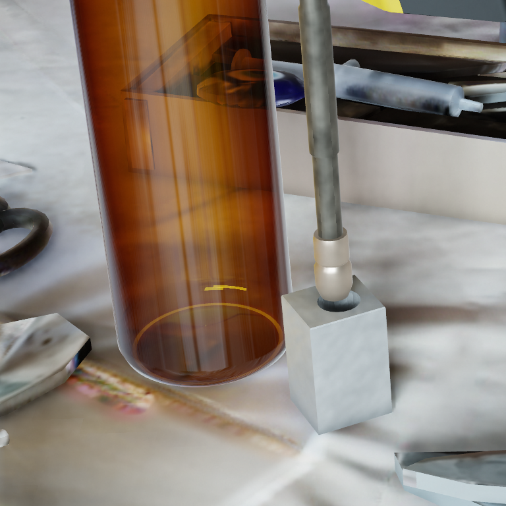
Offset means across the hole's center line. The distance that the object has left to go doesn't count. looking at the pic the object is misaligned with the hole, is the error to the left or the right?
to the left

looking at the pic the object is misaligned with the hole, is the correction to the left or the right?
to the right

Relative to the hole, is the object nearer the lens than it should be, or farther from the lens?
Farther

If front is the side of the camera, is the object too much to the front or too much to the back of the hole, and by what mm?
Too much to the back, 1 mm.

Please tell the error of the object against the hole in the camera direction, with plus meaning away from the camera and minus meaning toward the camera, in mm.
+1 mm
